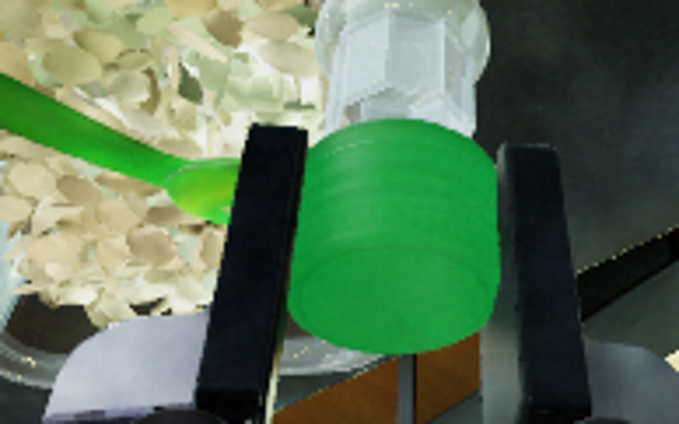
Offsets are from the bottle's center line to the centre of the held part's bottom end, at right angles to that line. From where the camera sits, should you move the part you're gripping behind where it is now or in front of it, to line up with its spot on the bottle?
Behind
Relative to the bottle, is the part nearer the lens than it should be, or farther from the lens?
Nearer
